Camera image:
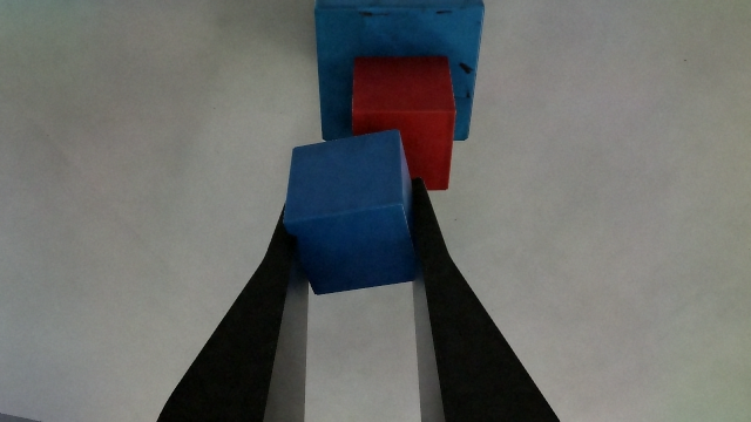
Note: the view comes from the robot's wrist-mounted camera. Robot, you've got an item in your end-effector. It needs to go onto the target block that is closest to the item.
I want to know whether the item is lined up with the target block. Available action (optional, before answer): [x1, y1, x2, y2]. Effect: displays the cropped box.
[220, 20, 550, 350]
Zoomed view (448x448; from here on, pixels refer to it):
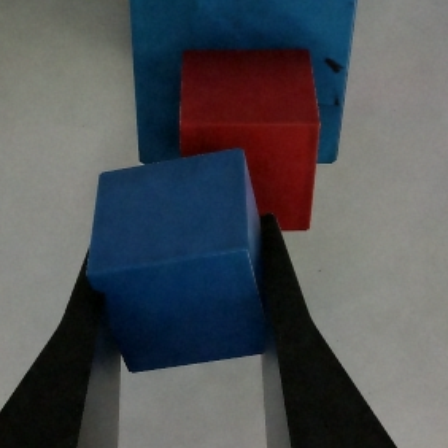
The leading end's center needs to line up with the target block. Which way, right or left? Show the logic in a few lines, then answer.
Leading end at [186, 212], target block at [248, 181]
Gap along the axis ≈ 8.3 mm
Pushed straight on, it lands at [186, 187]
Its miss has a component of 61.6 px left
Scale that way ≈ 4.69 px/mm
Offset = 61.6 / 4.69 = 13.1 mm
=> right
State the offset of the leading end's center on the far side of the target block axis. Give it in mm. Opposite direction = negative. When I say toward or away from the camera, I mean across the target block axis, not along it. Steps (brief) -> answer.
Leading end at [186, 212], target block at [248, 181]
Gap along the axis ≈ 8.3 mm
Pushed straight on, it lands at [186, 187]
Its miss has a component of 4.4 px away from the camera
Scale that way ≈ 3.65 px/mm
Offset = 4.4 / 3.65 = 1.2 mm
=> 1.2
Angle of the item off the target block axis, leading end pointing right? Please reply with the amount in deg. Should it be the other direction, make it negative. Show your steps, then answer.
Leading end at [186, 212]
20 mm back along its center line: [185, 281]
If it were straight, that would be at [185, 281]
The difference has a component of 0.1 px right
At about 5.23 px/mm, that's 0.1 / 5.23 = 0.0 mm
Its tail end leans asin(0.0 / 20) = 0° that way
=> 0
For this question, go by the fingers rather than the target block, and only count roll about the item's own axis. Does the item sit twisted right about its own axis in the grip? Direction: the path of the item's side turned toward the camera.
no
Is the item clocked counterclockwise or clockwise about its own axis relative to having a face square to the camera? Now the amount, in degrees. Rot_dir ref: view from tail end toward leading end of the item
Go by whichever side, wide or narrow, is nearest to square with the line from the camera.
14° counterclockwise
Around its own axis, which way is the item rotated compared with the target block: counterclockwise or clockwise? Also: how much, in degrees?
12° counterclockwise
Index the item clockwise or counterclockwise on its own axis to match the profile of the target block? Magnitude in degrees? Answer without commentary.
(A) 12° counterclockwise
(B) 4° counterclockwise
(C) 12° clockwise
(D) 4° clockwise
C
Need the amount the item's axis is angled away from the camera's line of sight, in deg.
41
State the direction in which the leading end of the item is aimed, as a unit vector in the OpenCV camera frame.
[-0.01, -0.70, 0.72]
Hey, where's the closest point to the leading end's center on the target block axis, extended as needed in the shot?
[249, 206]
